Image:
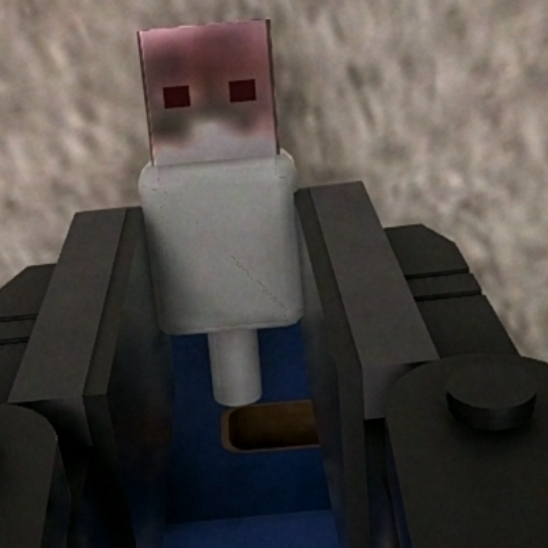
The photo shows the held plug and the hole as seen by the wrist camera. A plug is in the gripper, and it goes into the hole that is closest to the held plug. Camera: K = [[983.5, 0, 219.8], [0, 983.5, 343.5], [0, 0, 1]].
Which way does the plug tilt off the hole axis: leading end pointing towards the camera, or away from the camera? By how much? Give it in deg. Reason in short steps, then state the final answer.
If it were straight, the plug would be seen about 55° from end-on
It's seen about 68° from end-on
Its rear end leans 68 - 55 = 13° away from the camera, so its leading end points towards the camera
Answer: Towards, 13°
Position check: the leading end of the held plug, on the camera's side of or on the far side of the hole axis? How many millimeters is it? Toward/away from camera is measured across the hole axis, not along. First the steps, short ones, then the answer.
Leading end at (238, 398), hole at (301, 423)
Gap along the axis ≈ 5.4 mm
Pushed straight in, it lands at (242, 439)
Its miss has a component of 11.9 px towards the camera
Scale that way ≈ 5.68 px/mm
Offset = 11.9 / 5.68 = 2.1 mm
Answer: Camera's side, 2.1 mm
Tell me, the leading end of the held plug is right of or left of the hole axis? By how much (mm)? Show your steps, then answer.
Leading end at (238, 398), hole at (301, 423)
Gap along the axis ≈ 5.4 mm
Pushed straight in, it lands at (242, 439)
Its miss has a component of 60.1 px left
Scale that way ≈ 9.37 px/mm
Offset = 60.1 / 9.37 = 6.4 mm
Answer: Left, 6.4 mm
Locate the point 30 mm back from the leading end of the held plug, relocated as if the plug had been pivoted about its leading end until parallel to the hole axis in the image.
(209, 117)
